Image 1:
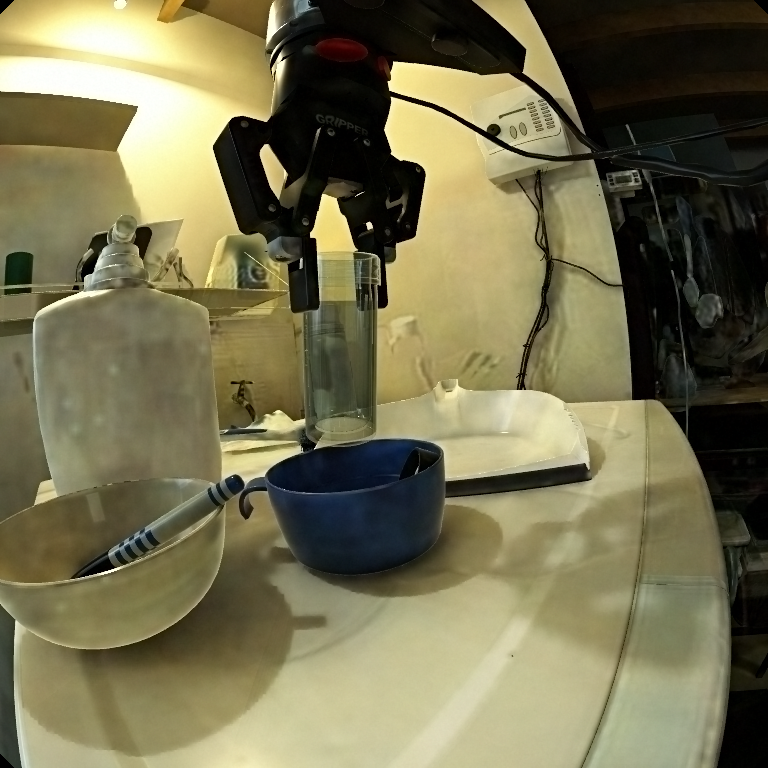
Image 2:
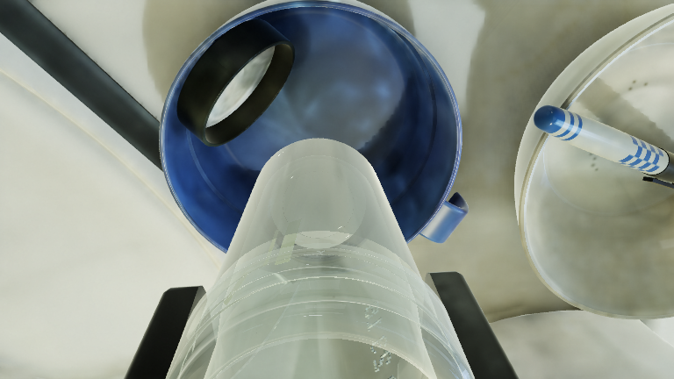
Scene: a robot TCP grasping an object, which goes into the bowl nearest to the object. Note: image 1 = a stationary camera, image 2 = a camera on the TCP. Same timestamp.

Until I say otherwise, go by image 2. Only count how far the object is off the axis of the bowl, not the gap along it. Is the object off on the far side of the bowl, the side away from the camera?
Yes
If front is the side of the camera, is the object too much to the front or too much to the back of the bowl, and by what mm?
Too much to the back, 6.8 mm.
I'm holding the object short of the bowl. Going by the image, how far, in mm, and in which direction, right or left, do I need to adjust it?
1.2 mm, left
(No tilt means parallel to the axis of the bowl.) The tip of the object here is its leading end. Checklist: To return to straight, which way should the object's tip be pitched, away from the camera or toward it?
The tip should be pitched 12° toward the camera.
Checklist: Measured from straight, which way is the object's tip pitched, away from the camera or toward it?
The tip is pitched 12° away from the camera.
